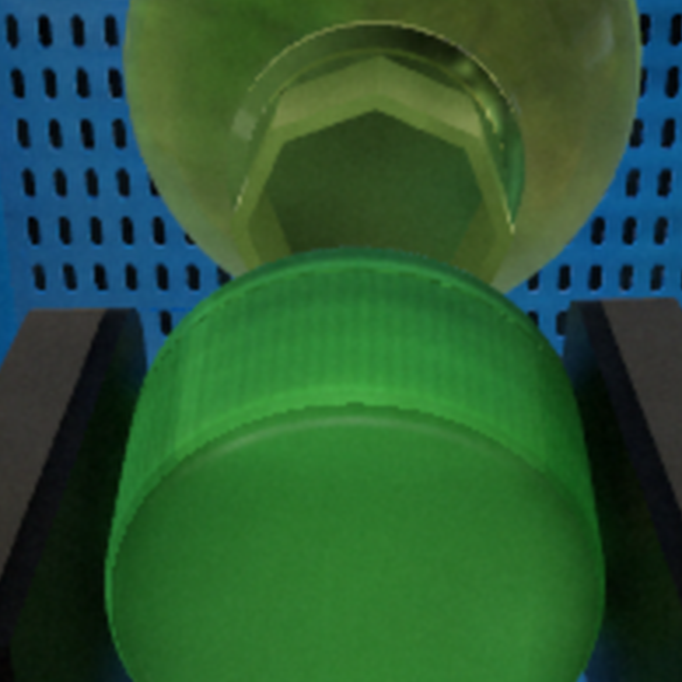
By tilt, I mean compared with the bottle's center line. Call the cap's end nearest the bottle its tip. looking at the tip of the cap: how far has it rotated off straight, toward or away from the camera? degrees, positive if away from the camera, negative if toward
-4°

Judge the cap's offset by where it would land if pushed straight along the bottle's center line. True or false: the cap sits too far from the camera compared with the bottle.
True
